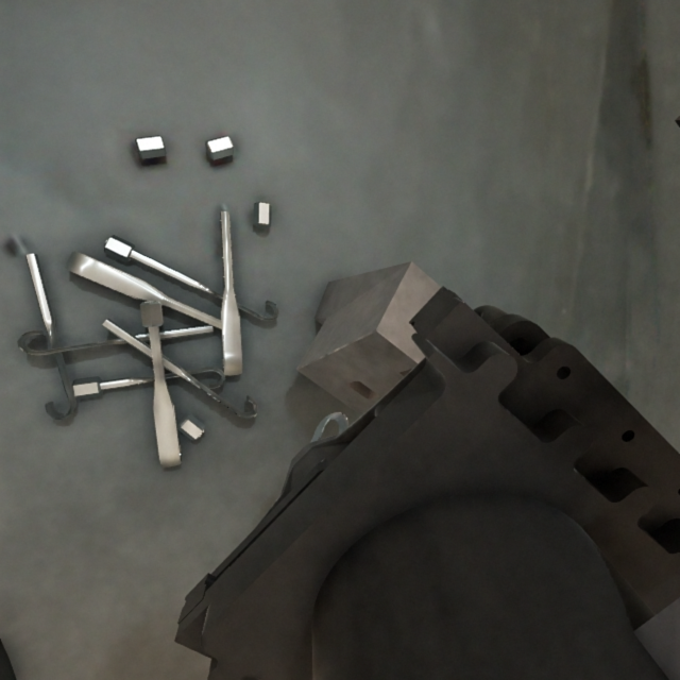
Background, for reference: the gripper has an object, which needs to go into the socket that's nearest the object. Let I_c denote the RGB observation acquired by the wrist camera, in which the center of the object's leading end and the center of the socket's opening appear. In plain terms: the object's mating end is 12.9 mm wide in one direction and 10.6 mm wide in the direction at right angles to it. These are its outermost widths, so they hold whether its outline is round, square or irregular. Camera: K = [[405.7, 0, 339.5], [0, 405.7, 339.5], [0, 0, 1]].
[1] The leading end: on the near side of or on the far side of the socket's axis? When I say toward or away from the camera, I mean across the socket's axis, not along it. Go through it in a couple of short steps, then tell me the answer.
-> Leading end at (340, 415), socket at (363, 390)
Gap along the axis ≈ 19.1 mm
Pushed straight in, it lands at (356, 382)
Its miss has a component of 3.8 px to the near side
Scale that way ≈ 0.76 px/mm
Offset = 3.8 / 0.76 = 5.0 mm
=> Near side

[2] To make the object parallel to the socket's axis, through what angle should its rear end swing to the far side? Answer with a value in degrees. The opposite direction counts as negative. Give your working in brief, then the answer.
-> If it were straight, the object would be seen about 72° from end-on
It's seen about 69° from end-on
Its rear end leans 72 - 69 = 3° to the near side, so its leading end points to the far side
=> 3

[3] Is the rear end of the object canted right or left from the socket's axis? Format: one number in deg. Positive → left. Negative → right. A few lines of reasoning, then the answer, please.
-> Leading end at (340, 415)
10 mm back along its center line: (331, 433)
If it were straight, that would be at (330, 433)
The difference has a component of 0.1 px right
At about 2.13 px/mm, that's 0.1 / 2.13 = 0.0 mm
Its rear end leans asin(0.0 / 10) = 0° that way
=> 0

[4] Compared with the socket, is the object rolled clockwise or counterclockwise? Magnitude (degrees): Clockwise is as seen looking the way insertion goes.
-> Counterclockwise, 9°
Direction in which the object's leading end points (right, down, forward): [0.43, -0.75, 0.50]
